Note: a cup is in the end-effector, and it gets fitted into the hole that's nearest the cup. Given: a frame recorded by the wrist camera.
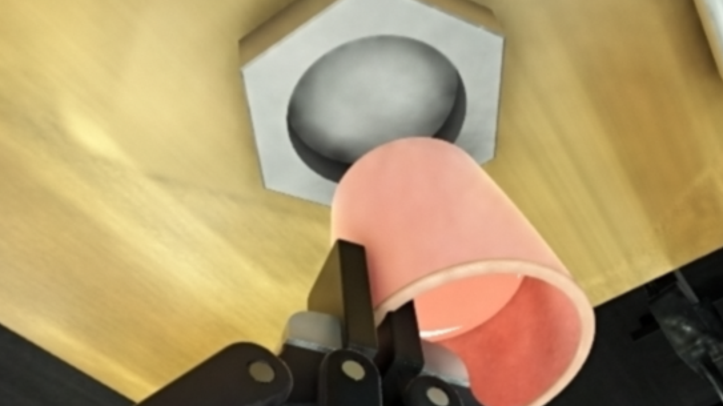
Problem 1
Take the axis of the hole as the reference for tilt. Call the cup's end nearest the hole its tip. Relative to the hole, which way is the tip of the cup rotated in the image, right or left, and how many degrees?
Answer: Left, 4.0 degrees
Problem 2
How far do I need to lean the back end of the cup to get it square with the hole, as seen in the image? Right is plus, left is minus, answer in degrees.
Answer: -4.0°
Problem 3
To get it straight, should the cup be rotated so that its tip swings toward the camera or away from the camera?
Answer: Toward the camera
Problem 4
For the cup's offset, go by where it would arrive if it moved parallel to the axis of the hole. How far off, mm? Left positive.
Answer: -2.1 mm
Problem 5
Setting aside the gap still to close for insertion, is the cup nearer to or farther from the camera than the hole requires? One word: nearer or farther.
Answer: farther
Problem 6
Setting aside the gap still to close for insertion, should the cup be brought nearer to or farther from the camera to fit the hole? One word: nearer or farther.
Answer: nearer
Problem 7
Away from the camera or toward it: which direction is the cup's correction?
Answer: Toward the camera.
